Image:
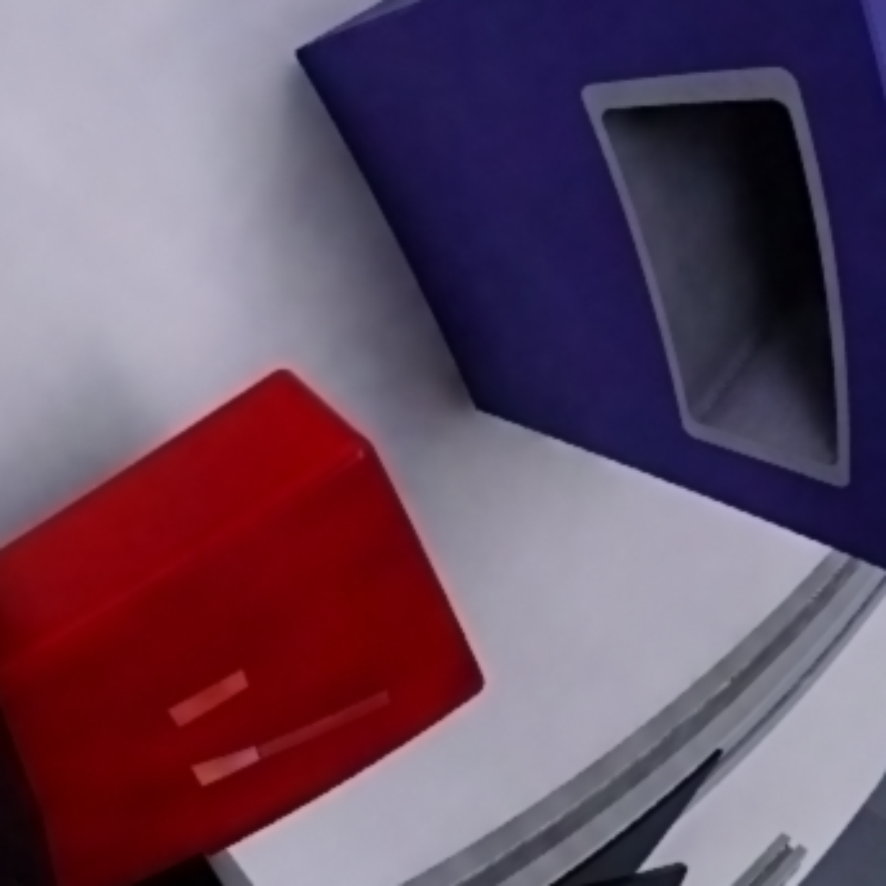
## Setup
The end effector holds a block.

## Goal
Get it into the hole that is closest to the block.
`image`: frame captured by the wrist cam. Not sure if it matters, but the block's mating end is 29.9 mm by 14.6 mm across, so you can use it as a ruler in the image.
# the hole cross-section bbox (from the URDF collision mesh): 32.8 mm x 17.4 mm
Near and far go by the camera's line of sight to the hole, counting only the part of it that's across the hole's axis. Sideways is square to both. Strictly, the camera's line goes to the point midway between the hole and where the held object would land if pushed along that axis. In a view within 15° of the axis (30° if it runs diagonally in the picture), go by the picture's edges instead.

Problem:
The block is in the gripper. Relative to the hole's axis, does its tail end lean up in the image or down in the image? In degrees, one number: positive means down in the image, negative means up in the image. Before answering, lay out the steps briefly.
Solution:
Leading end at (402, 533)
30 mm back along its center line: (75, 729)
If it were straight, that would be at (92, 773)
The difference has a component of 48.4 px up in the image
At about 12.62 px/mm, that's 48.4 / 12.62 = 3.8 mm
Its tail end leans asin(3.8 / 30) = 7° that way, so its leading end points down in the image
Answer: -7
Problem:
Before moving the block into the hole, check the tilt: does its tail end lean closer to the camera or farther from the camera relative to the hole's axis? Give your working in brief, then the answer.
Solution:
If it were straight, the block would be seen about 76° from end-on
It's seen about 81° from end-on
Its tail end leans 81 - 76 = 5° farther from the camera, so its leading end points closer to the camera
Answer: farther
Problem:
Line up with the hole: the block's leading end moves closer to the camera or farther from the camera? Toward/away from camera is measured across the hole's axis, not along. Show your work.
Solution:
Leading end at (402, 533), hole at (736, 292)
Gap along the axis ≈ 31.9 mm
Pushed straight in, it lands at (639, 301)
Its miss has a component of 74.7 px farther from the camera
Scale that way ≈ 7.39 px/mm
Offset = 74.7 / 7.39 = 10.1 mm
Answer: closer
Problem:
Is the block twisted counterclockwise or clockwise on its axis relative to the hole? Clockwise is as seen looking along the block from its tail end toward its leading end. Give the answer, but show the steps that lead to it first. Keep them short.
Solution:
Across its leading end, its midline runs from (331, 387) to (450, 639)
Matched to the hole, that would run from (326, 383) to (455, 645)
So it's rolled about 4° clockwise
Answer: clockwise
